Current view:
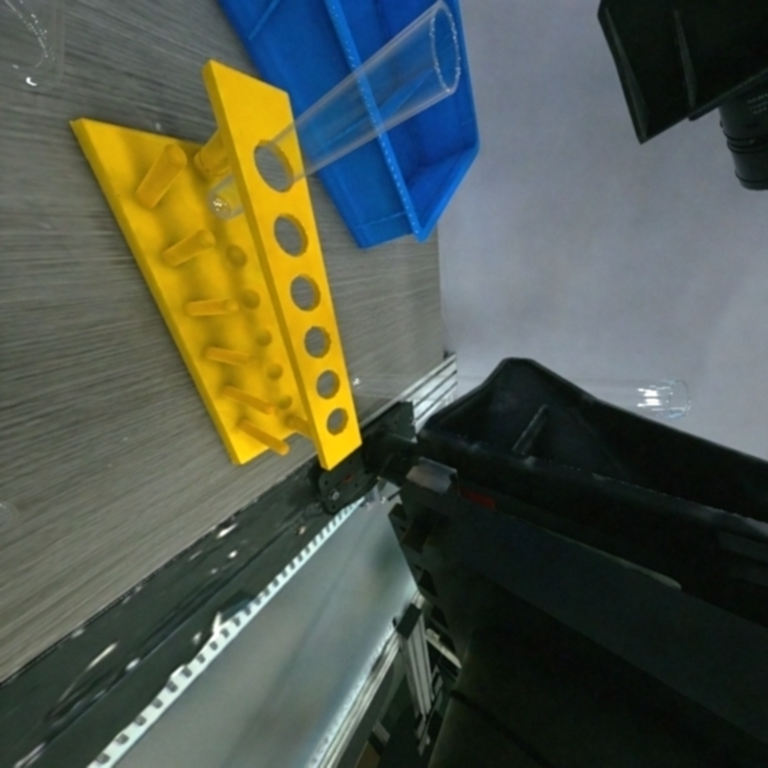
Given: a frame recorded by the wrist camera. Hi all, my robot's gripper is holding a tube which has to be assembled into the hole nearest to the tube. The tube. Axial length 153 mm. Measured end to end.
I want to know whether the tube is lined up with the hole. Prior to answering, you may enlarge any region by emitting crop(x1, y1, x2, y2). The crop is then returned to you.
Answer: crop(300, 310, 430, 440)
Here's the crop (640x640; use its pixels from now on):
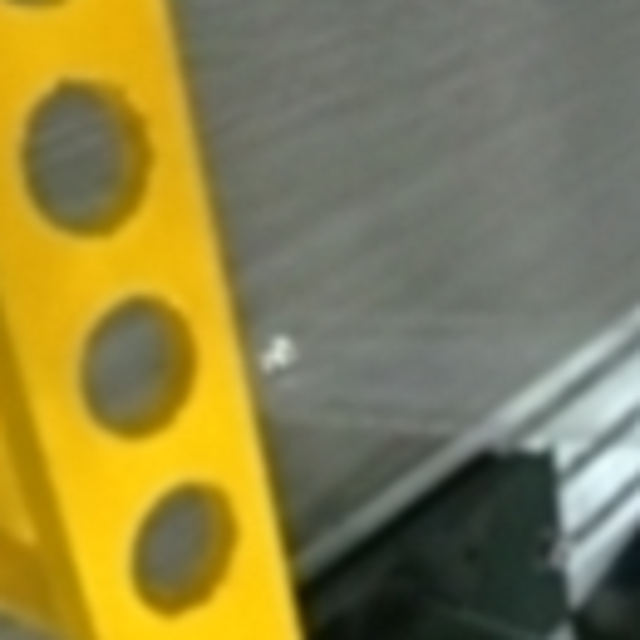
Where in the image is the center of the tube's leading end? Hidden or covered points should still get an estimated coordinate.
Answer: (253, 365)
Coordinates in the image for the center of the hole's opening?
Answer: (142, 367)
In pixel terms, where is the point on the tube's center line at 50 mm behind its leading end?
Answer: (601, 380)
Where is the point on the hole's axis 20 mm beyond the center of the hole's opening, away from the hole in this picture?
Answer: (234, 389)
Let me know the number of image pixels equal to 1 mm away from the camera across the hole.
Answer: 5.2
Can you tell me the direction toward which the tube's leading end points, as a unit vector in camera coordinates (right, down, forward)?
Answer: [-0.88, -0.04, 0.48]
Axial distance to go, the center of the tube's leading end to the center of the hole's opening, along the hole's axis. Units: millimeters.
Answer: 24.4 mm
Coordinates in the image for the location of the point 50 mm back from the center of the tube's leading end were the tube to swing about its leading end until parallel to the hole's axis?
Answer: (565, 434)
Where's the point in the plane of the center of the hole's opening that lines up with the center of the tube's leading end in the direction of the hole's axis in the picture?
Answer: (138, 339)
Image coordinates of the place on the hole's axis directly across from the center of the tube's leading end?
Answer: (256, 394)
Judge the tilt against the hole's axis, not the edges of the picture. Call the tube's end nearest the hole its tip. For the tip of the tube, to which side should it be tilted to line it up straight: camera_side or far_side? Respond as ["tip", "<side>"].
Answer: ["tip", "far_side"]
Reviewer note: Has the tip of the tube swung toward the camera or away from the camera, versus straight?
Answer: The tip has swung 8° toward the camera.
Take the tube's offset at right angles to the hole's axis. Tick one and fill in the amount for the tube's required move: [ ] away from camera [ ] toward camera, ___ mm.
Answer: Away from camera, 2.0 mm
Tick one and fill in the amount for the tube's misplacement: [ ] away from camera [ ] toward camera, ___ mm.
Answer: Toward camera, 2.0 mm
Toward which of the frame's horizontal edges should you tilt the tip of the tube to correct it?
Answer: Toward the top edge
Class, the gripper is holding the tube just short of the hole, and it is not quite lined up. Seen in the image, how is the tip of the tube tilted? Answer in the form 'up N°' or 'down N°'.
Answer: down 8°
